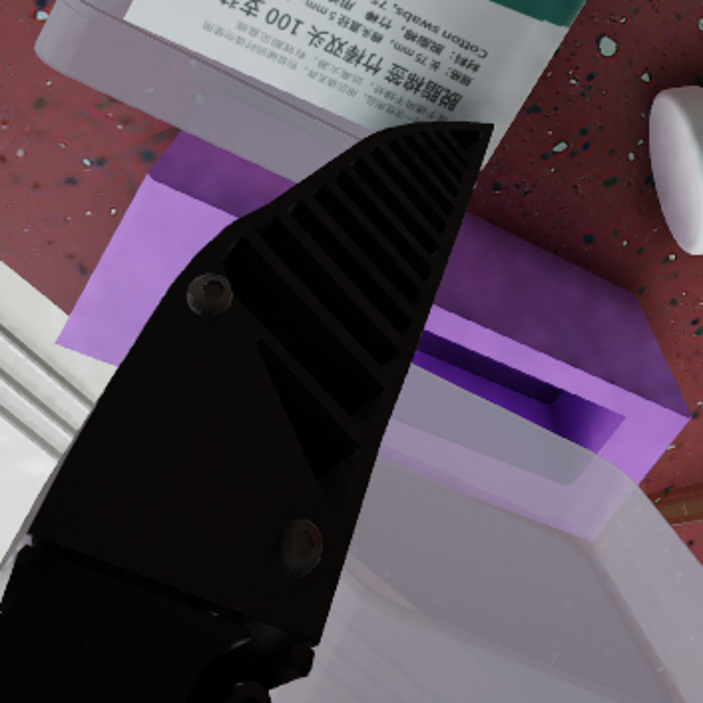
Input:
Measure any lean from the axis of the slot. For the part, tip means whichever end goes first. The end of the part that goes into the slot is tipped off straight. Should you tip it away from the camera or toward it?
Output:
toward
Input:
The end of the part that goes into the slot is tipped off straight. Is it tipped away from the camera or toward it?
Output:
away
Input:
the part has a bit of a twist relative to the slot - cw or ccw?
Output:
cw
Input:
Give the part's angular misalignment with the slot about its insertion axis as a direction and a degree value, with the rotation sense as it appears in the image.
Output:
clockwise 2 deg
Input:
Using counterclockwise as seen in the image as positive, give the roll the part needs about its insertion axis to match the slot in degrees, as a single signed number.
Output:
2
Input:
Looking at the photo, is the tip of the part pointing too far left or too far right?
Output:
It's pointing too far left.
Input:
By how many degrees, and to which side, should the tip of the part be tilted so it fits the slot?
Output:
9° to the right
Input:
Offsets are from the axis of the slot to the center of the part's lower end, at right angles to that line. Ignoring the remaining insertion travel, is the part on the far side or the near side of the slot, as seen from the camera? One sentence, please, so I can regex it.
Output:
It is on the near side.
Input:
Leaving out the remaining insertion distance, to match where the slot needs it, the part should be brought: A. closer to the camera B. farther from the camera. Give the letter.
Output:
B
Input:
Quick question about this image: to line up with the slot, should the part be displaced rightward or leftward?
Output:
It should be displaced rightward.
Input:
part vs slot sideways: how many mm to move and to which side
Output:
0.7 mm, right
